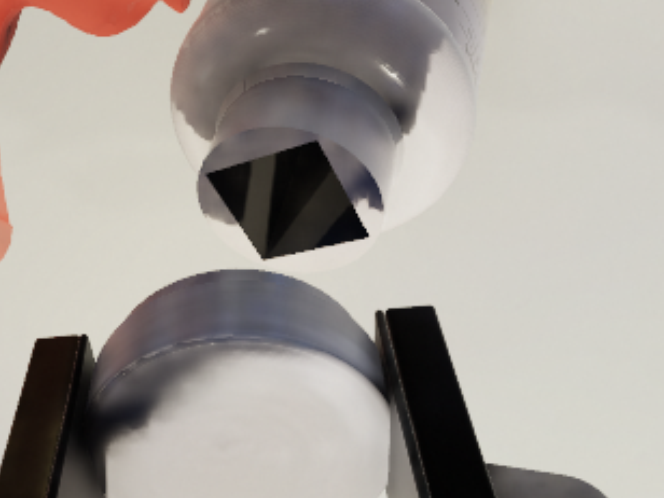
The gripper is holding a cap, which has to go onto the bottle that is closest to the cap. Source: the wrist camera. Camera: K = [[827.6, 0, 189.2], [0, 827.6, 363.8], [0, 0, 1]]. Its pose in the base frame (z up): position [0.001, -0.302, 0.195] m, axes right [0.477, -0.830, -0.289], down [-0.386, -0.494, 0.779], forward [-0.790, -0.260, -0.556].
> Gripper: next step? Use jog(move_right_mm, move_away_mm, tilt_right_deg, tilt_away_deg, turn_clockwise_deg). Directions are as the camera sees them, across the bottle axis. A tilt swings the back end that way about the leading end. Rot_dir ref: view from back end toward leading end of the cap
jog(-0.9, 2.6, -12, 16, 0)

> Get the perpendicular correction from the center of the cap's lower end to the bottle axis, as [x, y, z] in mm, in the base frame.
[-2.8, -0.1, 0.0]

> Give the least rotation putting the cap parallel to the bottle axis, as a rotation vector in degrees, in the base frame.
[-5, -19, 0]

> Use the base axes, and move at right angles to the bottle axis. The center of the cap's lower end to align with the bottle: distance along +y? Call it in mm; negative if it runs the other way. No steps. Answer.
0

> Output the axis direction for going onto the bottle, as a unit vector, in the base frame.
[0.00, 0.00, -1.00]

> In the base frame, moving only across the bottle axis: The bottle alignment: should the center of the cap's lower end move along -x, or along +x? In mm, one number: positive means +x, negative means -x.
-3
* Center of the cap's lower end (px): (238, 376)
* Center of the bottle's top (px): (287, 205)
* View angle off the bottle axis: 43.8 degrees
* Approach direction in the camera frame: [0.29, -0.78, 0.56]
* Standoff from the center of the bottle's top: 38 mm
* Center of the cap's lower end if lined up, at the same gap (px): (228, 384)
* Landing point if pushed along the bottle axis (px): (296, 196)
